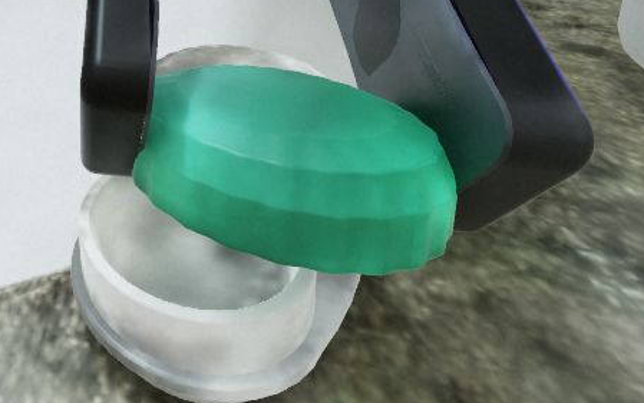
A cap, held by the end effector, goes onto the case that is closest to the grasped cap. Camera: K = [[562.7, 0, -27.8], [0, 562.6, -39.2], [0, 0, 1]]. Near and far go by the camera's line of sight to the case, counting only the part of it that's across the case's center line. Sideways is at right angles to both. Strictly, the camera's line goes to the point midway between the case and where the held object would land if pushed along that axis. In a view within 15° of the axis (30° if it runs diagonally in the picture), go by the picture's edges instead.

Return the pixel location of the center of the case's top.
(189, 222)
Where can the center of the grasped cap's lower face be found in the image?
(269, 181)
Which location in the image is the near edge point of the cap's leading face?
(283, 268)
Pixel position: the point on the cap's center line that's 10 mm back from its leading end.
(276, 98)
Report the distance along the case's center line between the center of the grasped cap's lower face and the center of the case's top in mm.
6.9 mm
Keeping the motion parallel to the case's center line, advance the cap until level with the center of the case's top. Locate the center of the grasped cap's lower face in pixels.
(268, 229)
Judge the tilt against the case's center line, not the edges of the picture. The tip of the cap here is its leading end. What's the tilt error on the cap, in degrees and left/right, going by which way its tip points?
3° left
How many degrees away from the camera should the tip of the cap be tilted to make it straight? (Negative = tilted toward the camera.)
11°
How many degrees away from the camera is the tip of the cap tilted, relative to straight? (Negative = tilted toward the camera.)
-11°
